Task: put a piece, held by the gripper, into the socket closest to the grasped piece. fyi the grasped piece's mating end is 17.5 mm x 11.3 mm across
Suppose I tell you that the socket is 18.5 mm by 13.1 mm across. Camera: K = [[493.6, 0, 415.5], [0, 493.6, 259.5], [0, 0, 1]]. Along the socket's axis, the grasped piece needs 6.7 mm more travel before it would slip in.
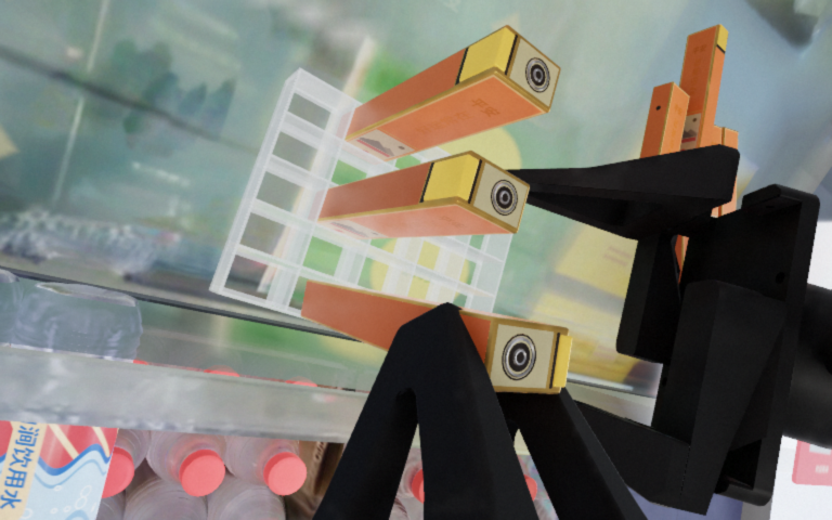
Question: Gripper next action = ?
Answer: Twist the piece 9° clockwise, as seen from its rear end. Then guide it straight in.
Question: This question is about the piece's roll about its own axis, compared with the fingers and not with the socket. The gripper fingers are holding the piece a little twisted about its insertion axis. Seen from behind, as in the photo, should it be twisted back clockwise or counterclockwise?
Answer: Clockwise
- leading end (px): (330,301)
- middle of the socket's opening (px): (322,298)
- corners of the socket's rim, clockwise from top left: (301,268), (354,287), (341,326), (287,310)
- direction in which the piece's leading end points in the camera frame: [-0.53, -0.04, 0.84]
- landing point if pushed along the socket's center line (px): (322,299)
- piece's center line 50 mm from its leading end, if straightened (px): (424,323)
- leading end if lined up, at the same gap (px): (330,300)
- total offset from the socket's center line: 0.4 mm
